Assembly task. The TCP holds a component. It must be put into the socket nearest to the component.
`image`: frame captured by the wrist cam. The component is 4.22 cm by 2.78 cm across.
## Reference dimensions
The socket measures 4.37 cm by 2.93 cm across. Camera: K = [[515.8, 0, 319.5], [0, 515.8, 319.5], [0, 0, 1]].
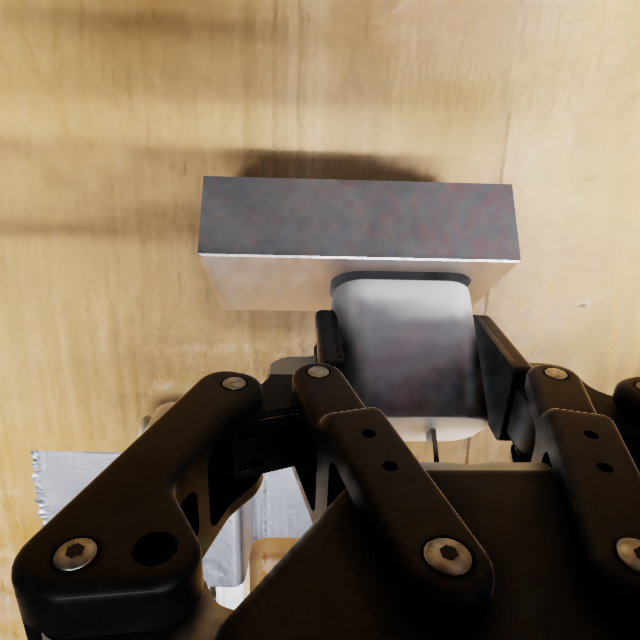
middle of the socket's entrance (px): (397,288)
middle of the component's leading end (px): (397,300)
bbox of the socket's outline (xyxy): [329, 270, 471, 303]
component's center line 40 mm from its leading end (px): (407,424)
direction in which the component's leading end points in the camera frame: [-0.01, -0.90, 0.44]
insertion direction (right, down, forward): [0.00, -0.96, 0.29]
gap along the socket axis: 4 mm
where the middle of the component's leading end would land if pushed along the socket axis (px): (397,288)
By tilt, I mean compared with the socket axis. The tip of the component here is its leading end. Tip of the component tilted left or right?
Left
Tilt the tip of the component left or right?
Right
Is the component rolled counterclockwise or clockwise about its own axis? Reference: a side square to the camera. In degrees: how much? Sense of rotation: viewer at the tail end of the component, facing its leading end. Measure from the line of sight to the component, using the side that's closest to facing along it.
clockwise, 13 degrees
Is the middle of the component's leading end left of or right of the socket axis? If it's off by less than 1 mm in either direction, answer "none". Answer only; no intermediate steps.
none
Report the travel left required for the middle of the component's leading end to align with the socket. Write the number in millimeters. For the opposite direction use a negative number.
0
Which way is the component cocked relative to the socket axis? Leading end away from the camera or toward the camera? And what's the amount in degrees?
away, 9 degrees
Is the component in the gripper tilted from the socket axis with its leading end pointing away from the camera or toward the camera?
away
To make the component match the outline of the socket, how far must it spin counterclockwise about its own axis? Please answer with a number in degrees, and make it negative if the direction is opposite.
1
